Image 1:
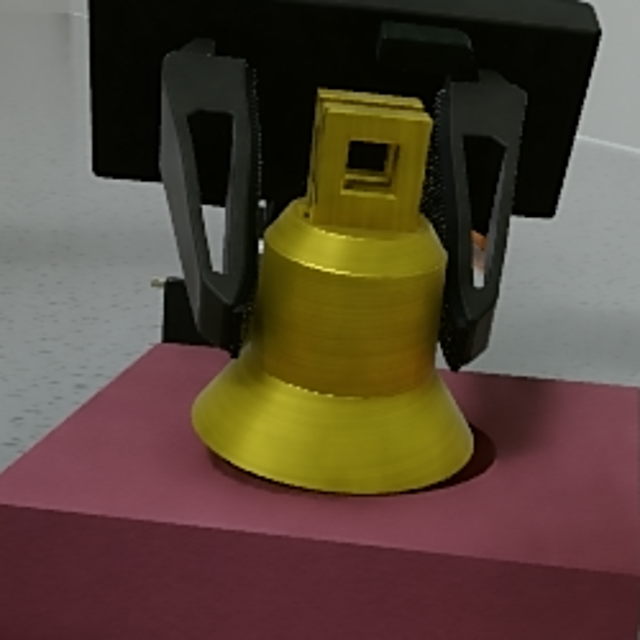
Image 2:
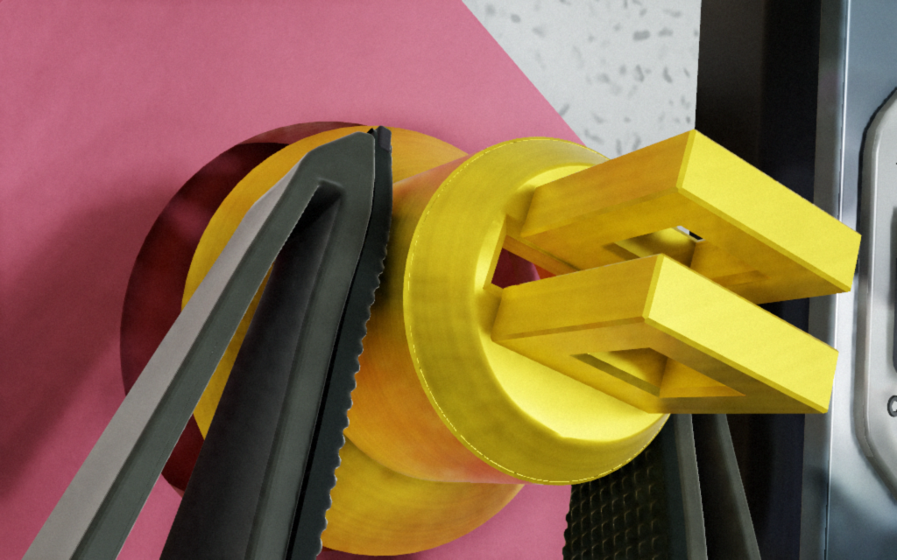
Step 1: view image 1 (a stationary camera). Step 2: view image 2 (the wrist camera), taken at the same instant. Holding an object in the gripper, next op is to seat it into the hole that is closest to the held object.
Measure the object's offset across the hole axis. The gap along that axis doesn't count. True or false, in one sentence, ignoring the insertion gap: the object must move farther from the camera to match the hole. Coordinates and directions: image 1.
True, it must move farther from the camera.
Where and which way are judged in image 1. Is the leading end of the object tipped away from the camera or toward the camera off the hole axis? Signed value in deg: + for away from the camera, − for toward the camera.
7
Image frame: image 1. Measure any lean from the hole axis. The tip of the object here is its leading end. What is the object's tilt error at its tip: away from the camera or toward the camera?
The tip is off by 7° away from the camera.
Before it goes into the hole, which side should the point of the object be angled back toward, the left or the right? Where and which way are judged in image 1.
It should be angled back toward the right.
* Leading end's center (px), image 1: (333, 424)
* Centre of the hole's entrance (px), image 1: (355, 442)
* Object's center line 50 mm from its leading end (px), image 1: (366, 164)
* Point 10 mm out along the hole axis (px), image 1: (357, 393)
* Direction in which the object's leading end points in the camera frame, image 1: [-0.13, 0.87, 0.48]
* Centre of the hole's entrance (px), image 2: (342, 336)
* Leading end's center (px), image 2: (395, 335)
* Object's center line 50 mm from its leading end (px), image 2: (663, 290)
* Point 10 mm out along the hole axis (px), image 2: (376, 342)
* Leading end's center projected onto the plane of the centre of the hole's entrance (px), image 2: (380, 332)
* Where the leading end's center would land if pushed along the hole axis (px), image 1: (332, 447)
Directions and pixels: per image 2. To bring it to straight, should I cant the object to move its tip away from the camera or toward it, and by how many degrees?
Tip toward the camera, 2°
